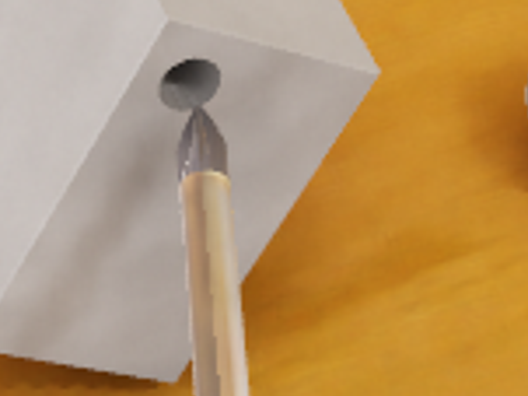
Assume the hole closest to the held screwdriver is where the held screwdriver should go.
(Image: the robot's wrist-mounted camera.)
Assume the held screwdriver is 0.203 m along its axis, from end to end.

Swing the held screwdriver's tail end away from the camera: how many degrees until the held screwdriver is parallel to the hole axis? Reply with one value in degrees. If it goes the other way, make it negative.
-4
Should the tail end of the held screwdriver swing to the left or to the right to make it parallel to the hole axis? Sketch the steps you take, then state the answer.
Leading end at (197, 107)
30 mm back along its center line: (219, 358)
If it were straight, that would be at (299, 313)
The difference has a component of 92.1 px to the left
At about 10.91 px/mm, that's 92.1 / 10.91 = 8.4 mm
Its tail end leans asin(8.4 / 30) = 16° that way, so its leading end points to the right
=> Right
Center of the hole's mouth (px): (189, 85)
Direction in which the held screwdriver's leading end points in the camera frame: [-0.07, -0.80, 0.59]
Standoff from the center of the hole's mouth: 3.3 mm
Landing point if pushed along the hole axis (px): (187, 86)
